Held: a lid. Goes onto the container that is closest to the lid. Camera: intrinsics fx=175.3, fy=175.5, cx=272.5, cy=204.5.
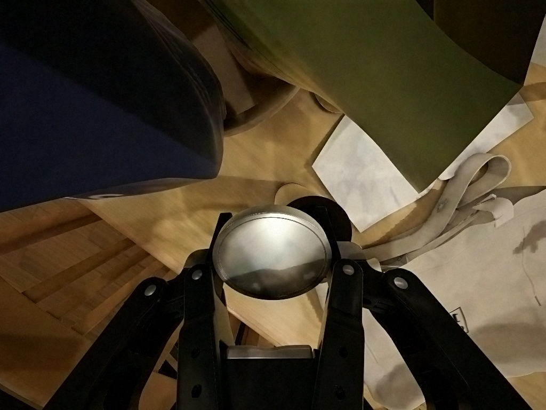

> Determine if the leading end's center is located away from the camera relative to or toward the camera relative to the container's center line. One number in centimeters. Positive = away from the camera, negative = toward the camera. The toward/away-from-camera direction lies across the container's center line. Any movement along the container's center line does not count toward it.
-0.86
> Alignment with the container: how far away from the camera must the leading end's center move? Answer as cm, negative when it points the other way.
0.86
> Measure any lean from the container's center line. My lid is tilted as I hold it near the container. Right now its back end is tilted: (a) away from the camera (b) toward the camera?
a
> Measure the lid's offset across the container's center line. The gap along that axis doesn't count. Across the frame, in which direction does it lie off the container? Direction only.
left
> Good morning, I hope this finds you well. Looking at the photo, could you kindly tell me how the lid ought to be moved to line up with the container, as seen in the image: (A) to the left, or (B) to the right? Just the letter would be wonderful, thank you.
B
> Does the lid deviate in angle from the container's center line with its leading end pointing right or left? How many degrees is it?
Right, 4.2°
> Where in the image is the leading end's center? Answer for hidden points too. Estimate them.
(272, 252)
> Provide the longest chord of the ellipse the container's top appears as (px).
81 px
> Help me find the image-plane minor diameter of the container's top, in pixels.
76 px
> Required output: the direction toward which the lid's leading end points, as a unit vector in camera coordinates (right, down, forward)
[0.01, -0.47, 0.88]
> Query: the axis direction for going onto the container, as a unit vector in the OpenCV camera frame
[0.02, -0.17, 0.98]
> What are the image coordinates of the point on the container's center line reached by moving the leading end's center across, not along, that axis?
(324, 256)
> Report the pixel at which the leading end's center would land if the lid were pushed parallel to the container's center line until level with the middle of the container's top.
(273, 232)
